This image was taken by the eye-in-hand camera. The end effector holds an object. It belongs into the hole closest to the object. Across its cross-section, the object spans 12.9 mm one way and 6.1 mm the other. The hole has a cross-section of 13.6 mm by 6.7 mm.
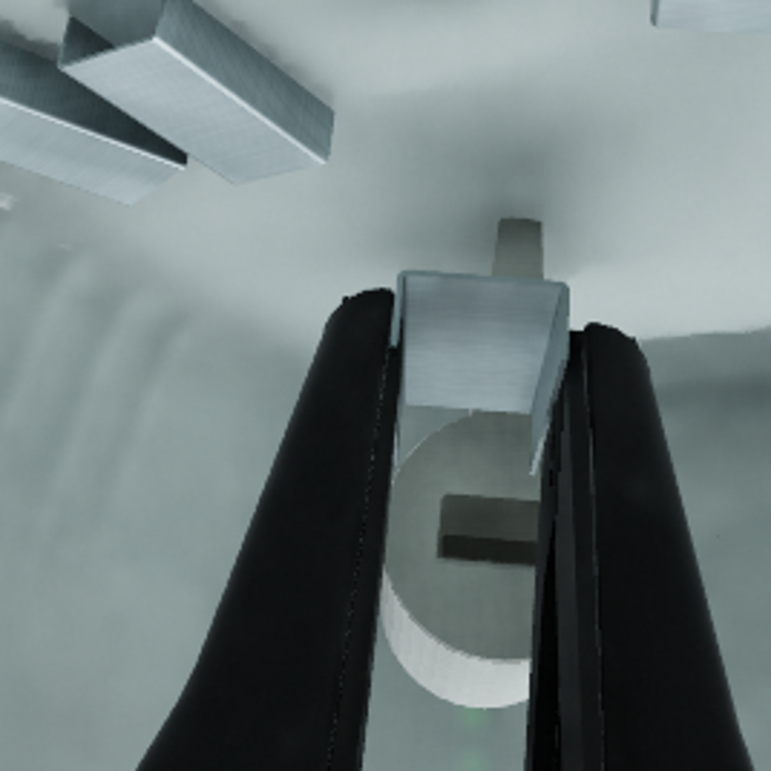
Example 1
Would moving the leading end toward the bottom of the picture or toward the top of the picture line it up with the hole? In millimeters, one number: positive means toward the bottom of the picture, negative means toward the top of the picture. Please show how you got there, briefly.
Leading end at (465, 436), hole at (503, 530)
Gap along the axis ≈ 24.2 mm
Pushed straight in, it lands at (453, 506)
Its miss has a component of 23.5 px toward the top of the picture
Scale that way ≈ 9.69 px/mm
Offset = 23.5 / 9.69 = 2.4 mm
Answer: 2.4

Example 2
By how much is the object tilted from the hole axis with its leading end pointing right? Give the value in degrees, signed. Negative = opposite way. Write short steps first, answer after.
Leading end at (465, 436)
20 mm back along its center line: (475, 358)
If it were straight, that would be at (478, 359)
The difference has a component of 3.2 px left
At about 12.6 px/mm, that's 3.2 / 12.6 = 0.3 mm
Its back end leans asin(0.3 / 20) = 1° that way, so its leading end points right
Answer: 1

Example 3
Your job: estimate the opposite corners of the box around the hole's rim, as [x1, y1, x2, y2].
[436, 492, 568, 569]

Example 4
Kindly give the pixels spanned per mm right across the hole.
9.5

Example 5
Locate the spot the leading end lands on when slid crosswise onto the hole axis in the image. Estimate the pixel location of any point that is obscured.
(523, 464)

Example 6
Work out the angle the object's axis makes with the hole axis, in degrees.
1°
